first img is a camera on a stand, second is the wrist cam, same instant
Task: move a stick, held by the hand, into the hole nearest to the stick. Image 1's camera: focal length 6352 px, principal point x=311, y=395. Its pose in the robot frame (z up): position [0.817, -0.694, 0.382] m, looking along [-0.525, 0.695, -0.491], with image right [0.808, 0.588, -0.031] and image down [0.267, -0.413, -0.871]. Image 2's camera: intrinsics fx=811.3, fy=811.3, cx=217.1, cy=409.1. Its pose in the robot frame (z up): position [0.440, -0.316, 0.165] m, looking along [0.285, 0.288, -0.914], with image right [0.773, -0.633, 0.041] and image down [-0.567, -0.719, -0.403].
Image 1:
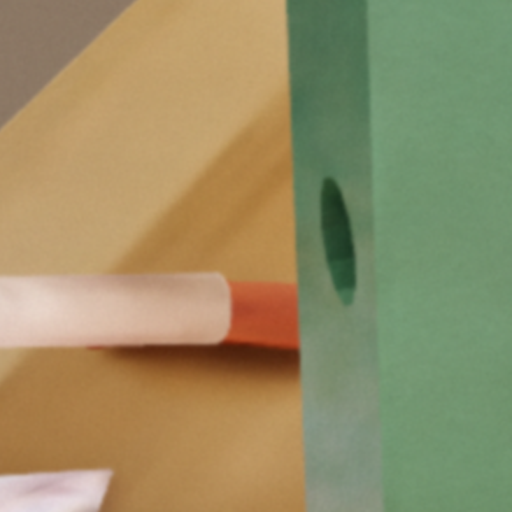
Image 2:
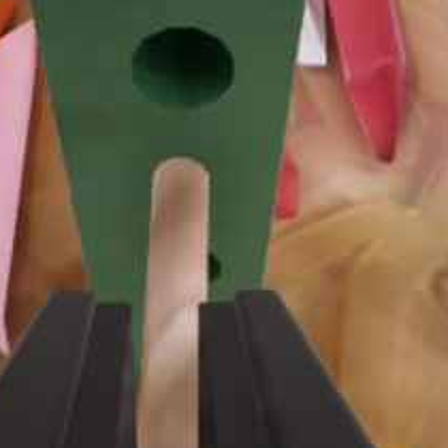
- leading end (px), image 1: x=224, y=308
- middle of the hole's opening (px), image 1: x=338, y=241
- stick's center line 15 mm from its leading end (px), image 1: x=75, y=310
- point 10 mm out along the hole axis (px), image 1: x=239, y=256
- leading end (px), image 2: x=181, y=175
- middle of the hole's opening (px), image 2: x=182, y=70
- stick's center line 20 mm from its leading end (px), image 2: x=176, y=301
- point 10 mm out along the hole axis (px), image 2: x=182, y=133
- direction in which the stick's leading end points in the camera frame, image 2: [0.00, -0.85, 0.53]
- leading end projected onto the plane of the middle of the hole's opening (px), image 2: x=181, y=103
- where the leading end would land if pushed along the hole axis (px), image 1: x=339, y=289
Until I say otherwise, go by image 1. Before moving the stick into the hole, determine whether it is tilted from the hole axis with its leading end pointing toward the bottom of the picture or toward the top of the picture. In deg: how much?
7.8 deg down
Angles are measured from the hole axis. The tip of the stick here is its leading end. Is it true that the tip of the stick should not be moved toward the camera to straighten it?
No
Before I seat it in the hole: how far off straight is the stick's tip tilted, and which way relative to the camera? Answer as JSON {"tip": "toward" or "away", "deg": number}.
{"tip": "away", "deg": 3.0}
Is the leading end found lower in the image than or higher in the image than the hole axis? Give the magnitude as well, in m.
0.0047 m lower
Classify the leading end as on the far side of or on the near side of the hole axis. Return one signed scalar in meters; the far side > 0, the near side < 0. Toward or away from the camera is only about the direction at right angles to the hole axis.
0.0028
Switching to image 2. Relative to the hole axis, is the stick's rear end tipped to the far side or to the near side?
near side
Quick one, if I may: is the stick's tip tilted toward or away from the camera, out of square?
Away
